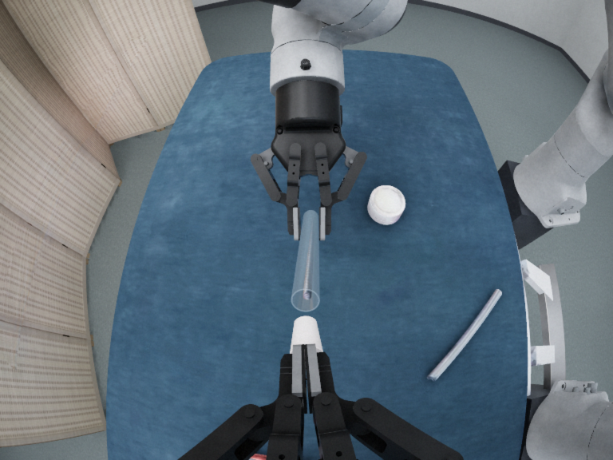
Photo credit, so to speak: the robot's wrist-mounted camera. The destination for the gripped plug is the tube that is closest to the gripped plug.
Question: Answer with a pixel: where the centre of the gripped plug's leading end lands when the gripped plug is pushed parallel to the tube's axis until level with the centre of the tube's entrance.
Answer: (306, 305)

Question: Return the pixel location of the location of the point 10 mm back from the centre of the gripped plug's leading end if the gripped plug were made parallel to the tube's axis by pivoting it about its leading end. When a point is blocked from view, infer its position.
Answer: (304, 331)

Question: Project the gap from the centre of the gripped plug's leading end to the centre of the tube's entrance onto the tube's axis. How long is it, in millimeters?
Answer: 19.2 mm

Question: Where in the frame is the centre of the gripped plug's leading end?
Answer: (305, 321)

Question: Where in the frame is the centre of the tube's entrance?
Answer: (305, 300)

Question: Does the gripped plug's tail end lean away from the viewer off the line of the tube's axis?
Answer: Yes

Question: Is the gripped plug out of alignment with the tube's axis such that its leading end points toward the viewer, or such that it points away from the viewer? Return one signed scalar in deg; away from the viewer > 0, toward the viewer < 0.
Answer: -14

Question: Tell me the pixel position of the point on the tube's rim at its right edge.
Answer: (318, 301)

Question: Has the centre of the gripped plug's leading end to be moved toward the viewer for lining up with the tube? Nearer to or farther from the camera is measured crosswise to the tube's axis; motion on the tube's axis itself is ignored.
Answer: Yes

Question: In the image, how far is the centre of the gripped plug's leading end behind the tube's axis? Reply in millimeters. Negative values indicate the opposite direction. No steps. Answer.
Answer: +4.0

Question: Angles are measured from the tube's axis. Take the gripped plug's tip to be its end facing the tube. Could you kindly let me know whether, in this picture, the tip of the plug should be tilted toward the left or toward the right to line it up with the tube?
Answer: The tip should be tilted toward the right.

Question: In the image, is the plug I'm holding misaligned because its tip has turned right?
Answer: No

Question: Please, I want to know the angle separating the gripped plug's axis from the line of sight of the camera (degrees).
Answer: 55°
